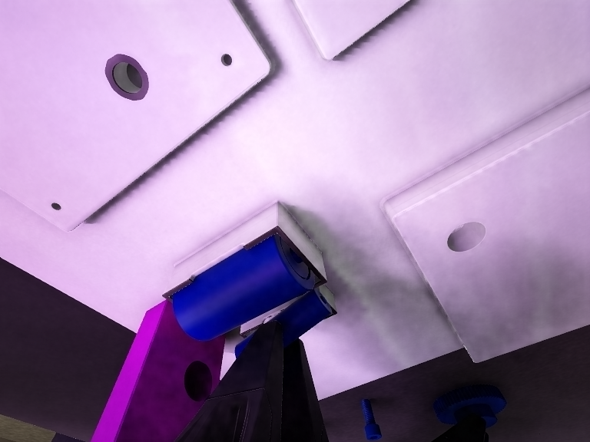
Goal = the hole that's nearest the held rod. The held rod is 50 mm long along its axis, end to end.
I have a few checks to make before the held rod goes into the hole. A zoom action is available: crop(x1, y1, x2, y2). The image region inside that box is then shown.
crop(160, 222, 380, 442)
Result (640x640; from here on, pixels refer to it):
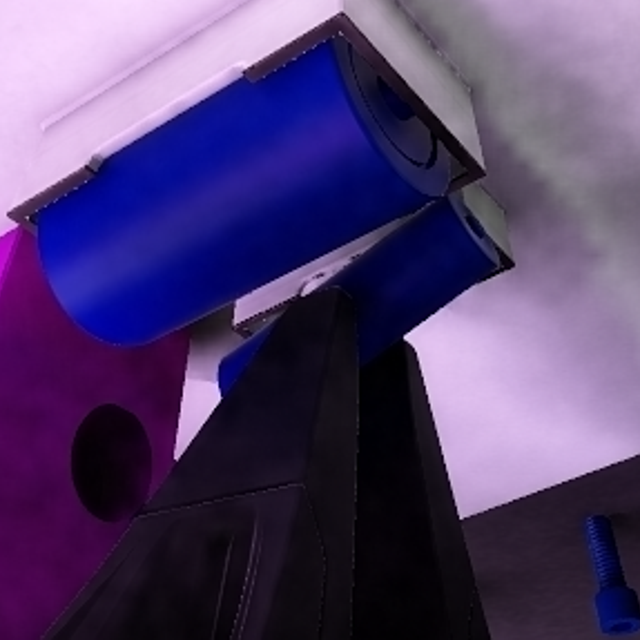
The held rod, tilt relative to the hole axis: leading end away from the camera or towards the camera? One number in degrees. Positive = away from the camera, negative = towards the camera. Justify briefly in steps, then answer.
If it were straight, the held rod would be seen about 53° from end-on
It's seen about 62° from end-on
Its rear end leans 62 - 53 = 9° away from the camera, so its leading end points towards the camera
Answer: -9
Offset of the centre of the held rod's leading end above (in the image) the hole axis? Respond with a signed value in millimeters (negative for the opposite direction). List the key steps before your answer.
Leading end at [242, 397], hole at [113, 460]
Gap along the axis ≈ 30.3 mm
Pushed straight in, it lands at [114, 457]
Its miss has a component of 3.1 px up in the image
Scale that way ≈ 6.02 px/mm
Offset = 3.1 / 6.02 = 0.5 mm
Answer: 0.5
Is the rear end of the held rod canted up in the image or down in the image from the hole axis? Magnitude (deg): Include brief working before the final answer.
Leading end at [242, 397]
50 mm back along its center line: [475, 224]
If it were straight, that would be at [494, 281]
The difference has a component of 61.0 px up in the image
At about 6.64 px/mm, that's 61.0 / 6.64 = 9.2 mm
Its rear end leans asin(9.2 / 50) = 11° that way, so its leading end points down in the image
Answer: Up, 11 degrees
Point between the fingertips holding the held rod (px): [344, 318]
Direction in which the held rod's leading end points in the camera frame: [-0.78, 0.61, 0.09]
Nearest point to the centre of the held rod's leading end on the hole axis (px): [242, 401]
